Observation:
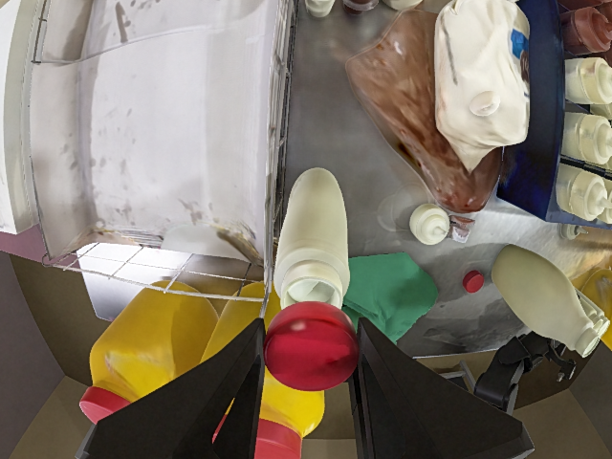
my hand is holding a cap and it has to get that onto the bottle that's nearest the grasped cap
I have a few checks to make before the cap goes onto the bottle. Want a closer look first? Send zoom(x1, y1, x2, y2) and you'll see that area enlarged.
zoom(240, 240, 400, 400)
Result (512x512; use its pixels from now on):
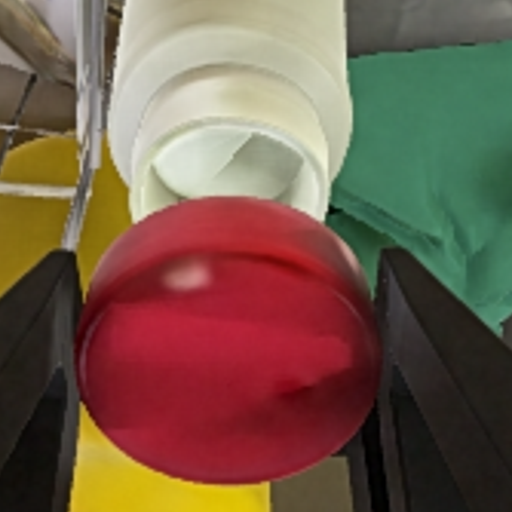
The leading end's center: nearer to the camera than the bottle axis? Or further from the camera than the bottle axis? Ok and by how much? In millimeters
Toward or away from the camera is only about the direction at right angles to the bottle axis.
nearer, 2 mm
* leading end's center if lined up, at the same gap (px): (228, 332)
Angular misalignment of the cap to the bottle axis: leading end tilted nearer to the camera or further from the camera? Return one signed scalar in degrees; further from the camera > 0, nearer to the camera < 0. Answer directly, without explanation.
10
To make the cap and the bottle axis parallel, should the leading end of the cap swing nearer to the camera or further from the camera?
nearer
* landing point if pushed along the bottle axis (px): (229, 192)
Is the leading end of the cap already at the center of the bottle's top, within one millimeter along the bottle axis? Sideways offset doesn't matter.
no
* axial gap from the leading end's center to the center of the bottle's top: 30 mm
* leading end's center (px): (229, 321)
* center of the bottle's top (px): (229, 203)
